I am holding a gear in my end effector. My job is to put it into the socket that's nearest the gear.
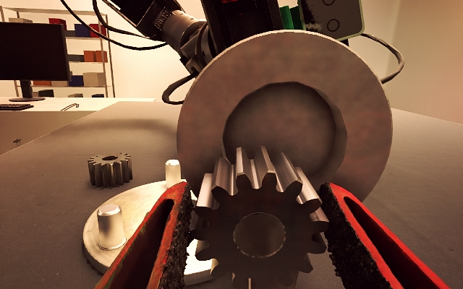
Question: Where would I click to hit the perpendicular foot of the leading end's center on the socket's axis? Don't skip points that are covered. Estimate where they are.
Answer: (285, 147)
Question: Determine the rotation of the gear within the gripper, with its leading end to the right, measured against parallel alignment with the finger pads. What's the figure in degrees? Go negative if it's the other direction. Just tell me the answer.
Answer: +1
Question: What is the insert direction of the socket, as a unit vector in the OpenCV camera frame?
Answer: [0.01, -0.28, 0.96]
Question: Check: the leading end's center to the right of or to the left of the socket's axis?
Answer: Left
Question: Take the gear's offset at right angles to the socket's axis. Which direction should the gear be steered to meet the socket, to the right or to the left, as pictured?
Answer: It should be steered to the right.
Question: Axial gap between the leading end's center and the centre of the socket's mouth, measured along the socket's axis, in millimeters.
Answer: 3.4 mm
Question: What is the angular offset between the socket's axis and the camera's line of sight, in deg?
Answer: 19
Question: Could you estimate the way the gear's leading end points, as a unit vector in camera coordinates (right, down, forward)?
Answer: [0.01, -0.28, 0.96]
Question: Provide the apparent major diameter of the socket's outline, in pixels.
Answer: 127
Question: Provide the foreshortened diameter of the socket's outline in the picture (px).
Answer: 118
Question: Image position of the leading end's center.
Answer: (253, 197)
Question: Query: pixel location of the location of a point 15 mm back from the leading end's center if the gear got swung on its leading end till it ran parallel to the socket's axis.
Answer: (256, 217)
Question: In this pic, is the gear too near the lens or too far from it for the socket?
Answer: Too far
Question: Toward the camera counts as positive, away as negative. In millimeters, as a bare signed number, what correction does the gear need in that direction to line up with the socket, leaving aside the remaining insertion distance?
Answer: 15.6
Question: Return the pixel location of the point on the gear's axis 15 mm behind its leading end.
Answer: (256, 217)
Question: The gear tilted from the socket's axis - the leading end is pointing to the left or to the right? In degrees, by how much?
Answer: 0°
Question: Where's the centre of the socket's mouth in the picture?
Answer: (283, 145)
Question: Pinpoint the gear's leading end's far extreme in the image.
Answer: (268, 241)
